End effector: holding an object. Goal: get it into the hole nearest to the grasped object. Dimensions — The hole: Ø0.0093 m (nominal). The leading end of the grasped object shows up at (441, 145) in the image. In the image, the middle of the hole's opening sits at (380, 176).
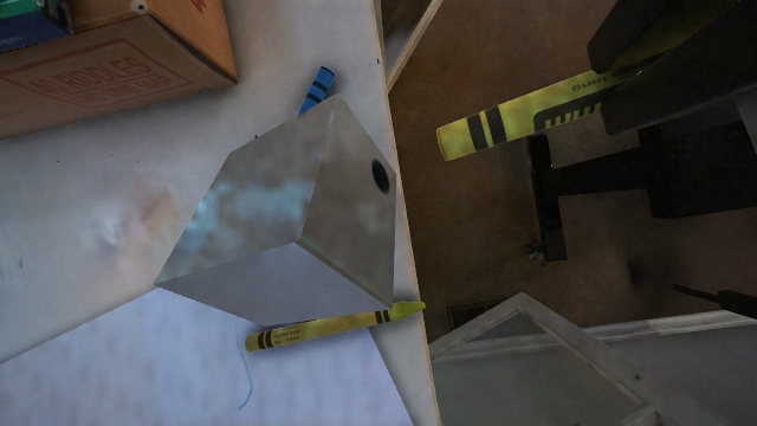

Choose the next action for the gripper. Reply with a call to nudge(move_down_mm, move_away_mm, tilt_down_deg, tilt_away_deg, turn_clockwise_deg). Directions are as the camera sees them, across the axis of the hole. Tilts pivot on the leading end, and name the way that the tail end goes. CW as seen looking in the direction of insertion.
nudge(2.1, 3.5, -2, 0, 0)
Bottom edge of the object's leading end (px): (446, 161)
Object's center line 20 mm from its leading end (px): (533, 112)
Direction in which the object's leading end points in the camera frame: [-0.88, 0.24, 0.42]
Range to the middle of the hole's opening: 7.9 cm
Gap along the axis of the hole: 19.0 mm
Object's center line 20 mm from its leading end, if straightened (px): (533, 110)
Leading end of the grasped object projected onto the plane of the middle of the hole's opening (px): (373, 171)
